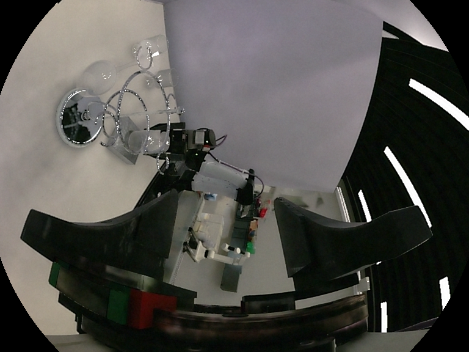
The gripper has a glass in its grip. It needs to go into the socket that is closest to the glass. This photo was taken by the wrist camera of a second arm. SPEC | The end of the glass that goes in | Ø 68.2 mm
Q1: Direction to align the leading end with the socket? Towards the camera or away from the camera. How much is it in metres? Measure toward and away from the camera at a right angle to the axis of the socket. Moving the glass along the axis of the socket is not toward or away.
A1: Hard to tell from this view: probably between 0.017 m towards and 0.003 m away. A closer look or another angle would help.
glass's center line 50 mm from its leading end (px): (147, 141)
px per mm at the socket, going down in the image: 0.3
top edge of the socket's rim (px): (131, 130)
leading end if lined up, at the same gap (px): (135, 141)
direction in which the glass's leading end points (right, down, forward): [-0.98, -0.09, 0.16]
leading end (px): (135, 141)
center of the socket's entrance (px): (131, 141)
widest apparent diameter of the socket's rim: 23 px
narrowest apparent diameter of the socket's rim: 15 px
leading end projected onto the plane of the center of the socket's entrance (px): (132, 141)
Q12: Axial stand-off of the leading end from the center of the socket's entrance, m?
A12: Unclear from this far: roughly 0.000 to 0.028 m. A closer look would settle it.
